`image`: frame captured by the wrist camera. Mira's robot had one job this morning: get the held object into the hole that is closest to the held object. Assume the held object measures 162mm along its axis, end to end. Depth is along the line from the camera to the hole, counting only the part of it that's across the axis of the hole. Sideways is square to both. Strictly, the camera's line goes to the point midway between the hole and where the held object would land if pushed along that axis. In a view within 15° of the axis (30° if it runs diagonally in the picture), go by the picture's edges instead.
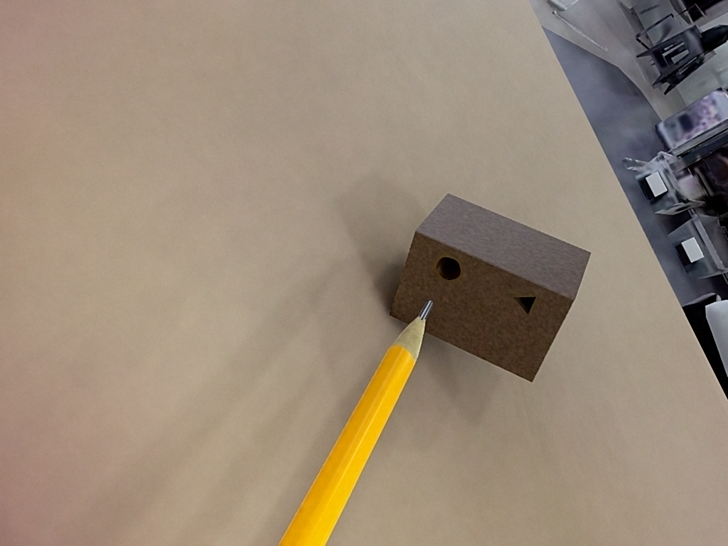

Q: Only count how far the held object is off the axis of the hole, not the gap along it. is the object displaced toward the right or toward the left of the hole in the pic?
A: toward the right
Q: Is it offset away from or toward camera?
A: Away
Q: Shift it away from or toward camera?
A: Toward
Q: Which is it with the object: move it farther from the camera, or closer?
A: Move it closer to the camera, 1.1 mm.
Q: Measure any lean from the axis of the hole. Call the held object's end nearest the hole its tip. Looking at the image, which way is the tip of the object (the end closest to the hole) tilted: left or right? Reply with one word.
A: left
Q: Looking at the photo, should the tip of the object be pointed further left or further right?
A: It should be pointed further right.
